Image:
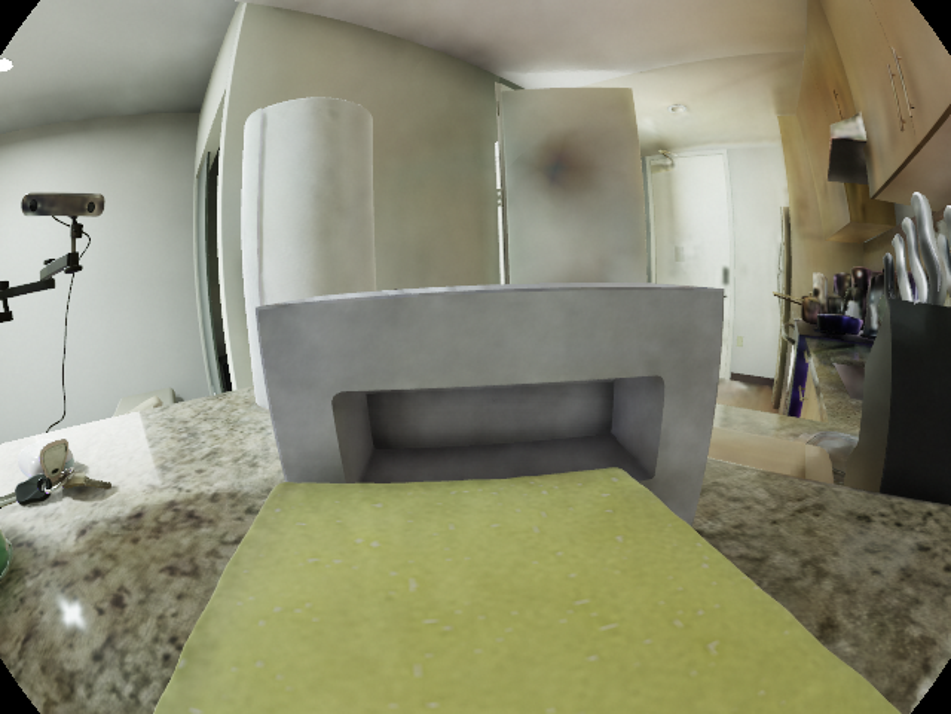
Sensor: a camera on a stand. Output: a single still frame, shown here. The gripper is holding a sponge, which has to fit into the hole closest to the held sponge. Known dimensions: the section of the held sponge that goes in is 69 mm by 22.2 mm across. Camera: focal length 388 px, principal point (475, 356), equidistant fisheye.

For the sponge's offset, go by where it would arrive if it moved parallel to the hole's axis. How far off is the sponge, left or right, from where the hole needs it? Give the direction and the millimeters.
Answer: 13 mm left
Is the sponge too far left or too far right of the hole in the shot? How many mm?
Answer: Left, 13 mm
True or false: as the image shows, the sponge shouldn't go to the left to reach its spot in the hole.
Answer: True
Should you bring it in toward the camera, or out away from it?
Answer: In toward the camera
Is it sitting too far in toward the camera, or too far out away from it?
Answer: Too far out away from it
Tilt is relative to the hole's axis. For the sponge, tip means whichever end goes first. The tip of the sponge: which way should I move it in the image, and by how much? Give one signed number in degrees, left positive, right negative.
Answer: -7°
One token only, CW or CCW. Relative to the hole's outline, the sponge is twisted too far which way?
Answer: CW
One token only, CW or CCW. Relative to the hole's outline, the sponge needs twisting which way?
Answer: CCW
